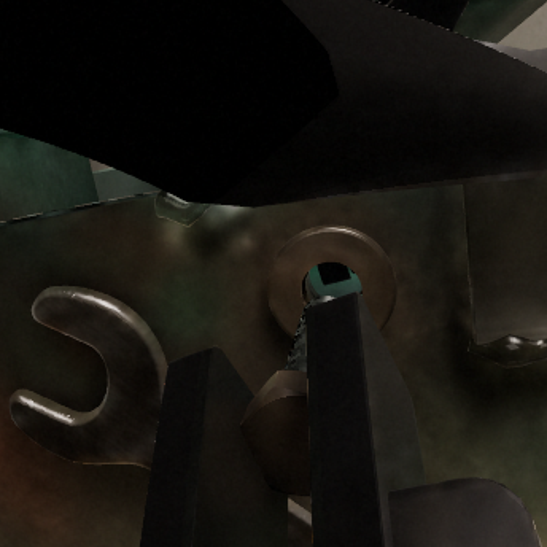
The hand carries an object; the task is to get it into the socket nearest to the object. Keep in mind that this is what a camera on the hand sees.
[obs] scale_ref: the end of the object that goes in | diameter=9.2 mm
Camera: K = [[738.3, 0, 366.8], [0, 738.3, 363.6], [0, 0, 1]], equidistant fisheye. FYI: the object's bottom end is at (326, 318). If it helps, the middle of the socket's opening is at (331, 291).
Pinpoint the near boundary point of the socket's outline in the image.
(338, 262)
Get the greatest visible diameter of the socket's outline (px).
62 px
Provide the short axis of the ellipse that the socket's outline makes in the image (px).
58 px
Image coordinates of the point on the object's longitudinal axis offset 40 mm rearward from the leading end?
(305, 422)
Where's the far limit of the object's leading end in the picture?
(320, 341)
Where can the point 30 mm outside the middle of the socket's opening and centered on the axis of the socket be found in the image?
(316, 348)
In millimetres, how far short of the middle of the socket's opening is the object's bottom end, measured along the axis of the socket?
3.4 mm
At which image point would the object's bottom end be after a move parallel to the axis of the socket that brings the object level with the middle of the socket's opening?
(327, 312)
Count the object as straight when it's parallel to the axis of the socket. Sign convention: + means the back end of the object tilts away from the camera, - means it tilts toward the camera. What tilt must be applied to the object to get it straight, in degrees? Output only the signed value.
-2
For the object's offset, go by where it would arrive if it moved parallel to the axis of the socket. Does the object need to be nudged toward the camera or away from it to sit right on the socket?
Toward it
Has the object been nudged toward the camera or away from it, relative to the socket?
Away from it
